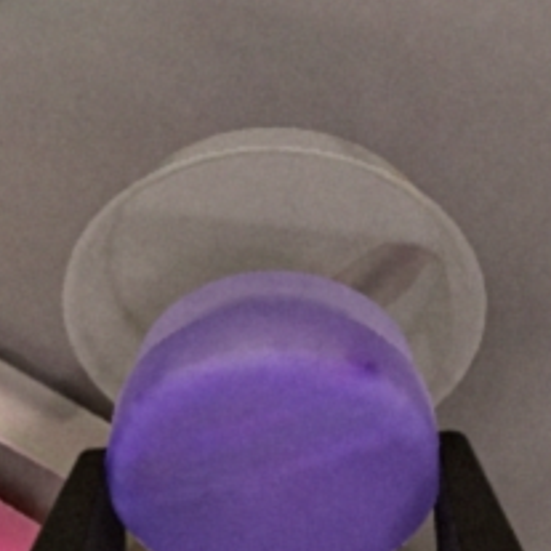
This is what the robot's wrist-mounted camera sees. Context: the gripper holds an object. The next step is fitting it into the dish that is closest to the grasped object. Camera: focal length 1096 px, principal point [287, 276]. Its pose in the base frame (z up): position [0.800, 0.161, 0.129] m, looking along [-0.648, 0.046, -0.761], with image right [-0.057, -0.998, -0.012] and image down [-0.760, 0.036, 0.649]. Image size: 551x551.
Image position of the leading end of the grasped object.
[274, 386]
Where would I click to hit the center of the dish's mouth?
[274, 320]
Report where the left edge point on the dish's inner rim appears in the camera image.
[74, 315]
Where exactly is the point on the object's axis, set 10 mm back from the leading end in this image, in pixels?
[274, 437]
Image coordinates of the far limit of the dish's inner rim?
[270, 451]
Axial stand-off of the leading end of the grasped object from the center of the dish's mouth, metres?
0.0132 m
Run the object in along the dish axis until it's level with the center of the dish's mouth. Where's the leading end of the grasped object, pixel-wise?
[276, 319]
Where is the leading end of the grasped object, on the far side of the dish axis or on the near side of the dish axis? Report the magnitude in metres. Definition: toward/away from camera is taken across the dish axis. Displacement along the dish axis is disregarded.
Near side, 0.0003 m
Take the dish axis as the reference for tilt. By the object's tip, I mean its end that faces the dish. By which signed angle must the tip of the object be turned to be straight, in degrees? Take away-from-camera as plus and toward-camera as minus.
-7.4°
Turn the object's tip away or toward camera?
toward
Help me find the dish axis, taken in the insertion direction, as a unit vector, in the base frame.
[0.00, 0.00, -1.00]
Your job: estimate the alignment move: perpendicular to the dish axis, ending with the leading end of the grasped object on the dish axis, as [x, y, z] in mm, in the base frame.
[-0.2, 0.3, 0.0]
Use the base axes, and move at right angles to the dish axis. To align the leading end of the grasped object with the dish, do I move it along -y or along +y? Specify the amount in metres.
+y, 0.0003 m
